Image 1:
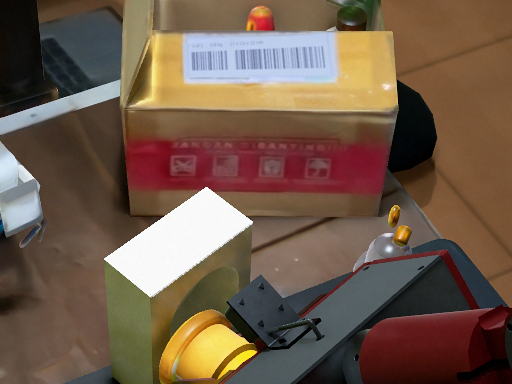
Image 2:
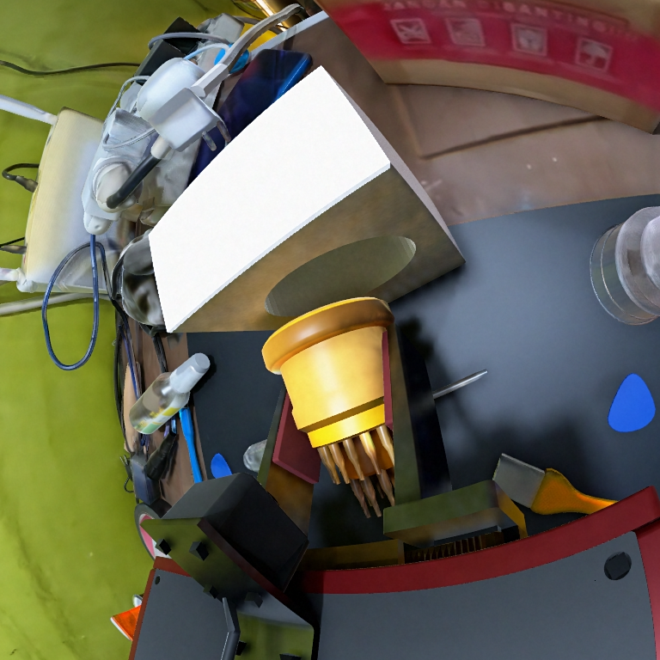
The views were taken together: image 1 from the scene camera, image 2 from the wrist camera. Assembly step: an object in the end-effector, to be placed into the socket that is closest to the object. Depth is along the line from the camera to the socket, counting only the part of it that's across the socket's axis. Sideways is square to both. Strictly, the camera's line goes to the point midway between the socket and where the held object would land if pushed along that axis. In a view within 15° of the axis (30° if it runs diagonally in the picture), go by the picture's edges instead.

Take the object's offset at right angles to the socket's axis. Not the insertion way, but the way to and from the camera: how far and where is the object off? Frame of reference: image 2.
21.7 mm too far from the camera
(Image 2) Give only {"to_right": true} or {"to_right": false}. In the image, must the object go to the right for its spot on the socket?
{"to_right": true}
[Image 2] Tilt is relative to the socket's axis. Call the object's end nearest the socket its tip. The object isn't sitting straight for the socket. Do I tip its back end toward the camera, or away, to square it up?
Away
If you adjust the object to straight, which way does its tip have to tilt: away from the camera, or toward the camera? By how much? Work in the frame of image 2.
Toward the camera, 4 degrees
